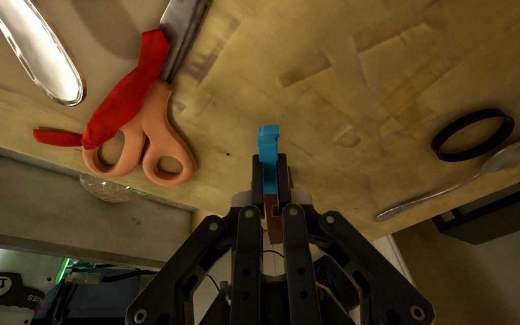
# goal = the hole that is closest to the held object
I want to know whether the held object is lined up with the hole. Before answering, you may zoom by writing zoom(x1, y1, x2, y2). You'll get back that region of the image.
zoom(220, 140, 320, 240)
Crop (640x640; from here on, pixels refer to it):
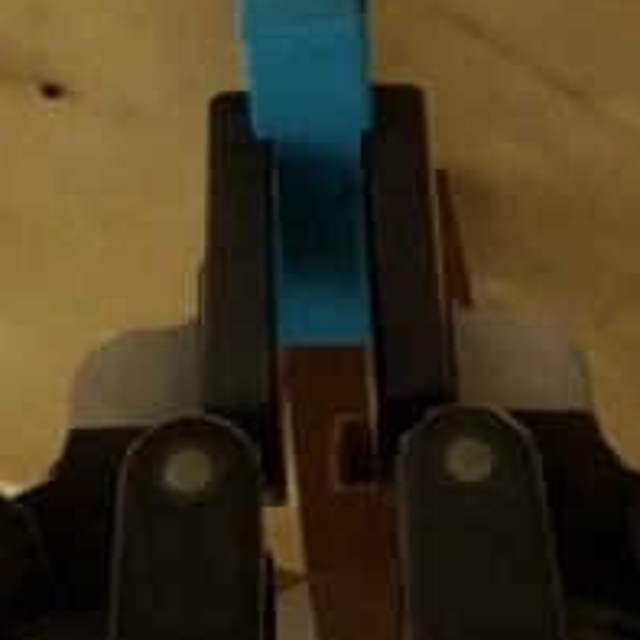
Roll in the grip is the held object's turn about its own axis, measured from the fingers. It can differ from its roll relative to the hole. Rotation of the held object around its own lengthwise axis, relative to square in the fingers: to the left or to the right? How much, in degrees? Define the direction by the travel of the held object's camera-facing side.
Left, 1 deg
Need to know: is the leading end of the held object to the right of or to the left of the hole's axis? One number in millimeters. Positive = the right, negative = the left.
-5.0
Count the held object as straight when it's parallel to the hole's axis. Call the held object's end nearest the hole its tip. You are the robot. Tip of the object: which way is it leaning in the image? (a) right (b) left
b
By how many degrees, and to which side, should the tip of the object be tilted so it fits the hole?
2° to the right
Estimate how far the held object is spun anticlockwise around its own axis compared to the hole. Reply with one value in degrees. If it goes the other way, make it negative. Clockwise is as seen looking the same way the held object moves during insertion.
-6
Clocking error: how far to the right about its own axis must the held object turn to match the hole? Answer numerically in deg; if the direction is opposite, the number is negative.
6
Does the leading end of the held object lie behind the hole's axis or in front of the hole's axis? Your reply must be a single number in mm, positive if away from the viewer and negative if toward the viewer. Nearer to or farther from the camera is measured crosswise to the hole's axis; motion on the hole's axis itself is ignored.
2.7
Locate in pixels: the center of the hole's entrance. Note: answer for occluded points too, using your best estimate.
(383, 448)
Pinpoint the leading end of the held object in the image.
(329, 315)
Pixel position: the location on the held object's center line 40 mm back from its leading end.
(310, 77)
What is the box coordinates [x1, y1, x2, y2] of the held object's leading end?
[280, 284, 378, 348]
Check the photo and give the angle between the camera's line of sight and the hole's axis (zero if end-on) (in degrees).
29 deg
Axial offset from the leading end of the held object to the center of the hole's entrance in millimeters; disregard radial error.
27.6 mm
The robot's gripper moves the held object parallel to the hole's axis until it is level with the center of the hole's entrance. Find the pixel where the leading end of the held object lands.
(344, 433)
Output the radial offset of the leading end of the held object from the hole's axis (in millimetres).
5.6 mm
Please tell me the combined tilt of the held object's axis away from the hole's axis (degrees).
2 deg
